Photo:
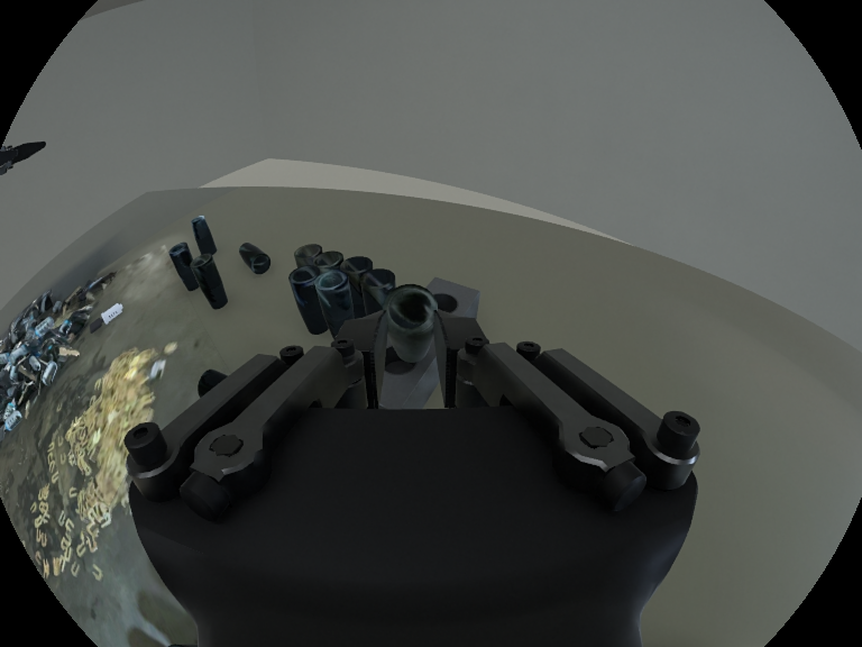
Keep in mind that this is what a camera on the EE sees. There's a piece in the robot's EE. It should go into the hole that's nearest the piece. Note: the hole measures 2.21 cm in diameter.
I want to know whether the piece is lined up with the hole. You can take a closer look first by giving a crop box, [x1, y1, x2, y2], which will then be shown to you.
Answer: [330, 240, 510, 420]
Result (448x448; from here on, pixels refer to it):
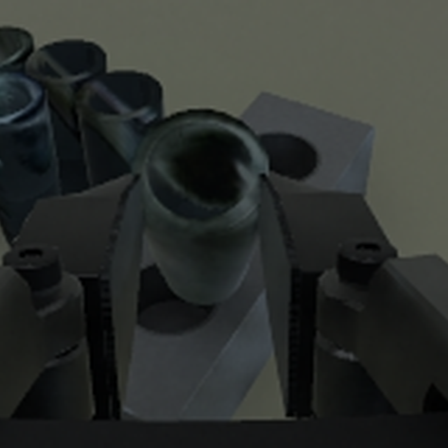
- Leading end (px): (204, 266)
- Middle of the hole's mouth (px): (169, 296)
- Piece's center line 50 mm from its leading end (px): (199, 173)
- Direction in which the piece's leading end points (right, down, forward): [-0.04, 0.39, 0.92]
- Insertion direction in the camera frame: [-0.02, 0.73, 0.68]
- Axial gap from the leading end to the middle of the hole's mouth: 7.2 mm
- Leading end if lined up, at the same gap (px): (167, 275)
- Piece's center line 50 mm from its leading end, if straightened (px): (197, 86)

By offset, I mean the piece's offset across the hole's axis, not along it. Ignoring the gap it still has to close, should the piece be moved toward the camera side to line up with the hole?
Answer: Yes

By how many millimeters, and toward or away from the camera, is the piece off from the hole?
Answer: 2.3 mm away from the camera.

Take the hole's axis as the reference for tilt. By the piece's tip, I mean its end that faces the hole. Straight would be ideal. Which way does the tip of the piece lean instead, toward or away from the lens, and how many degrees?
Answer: Away from the lens, 24°

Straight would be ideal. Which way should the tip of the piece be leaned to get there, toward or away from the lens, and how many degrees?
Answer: Toward the lens, 24°
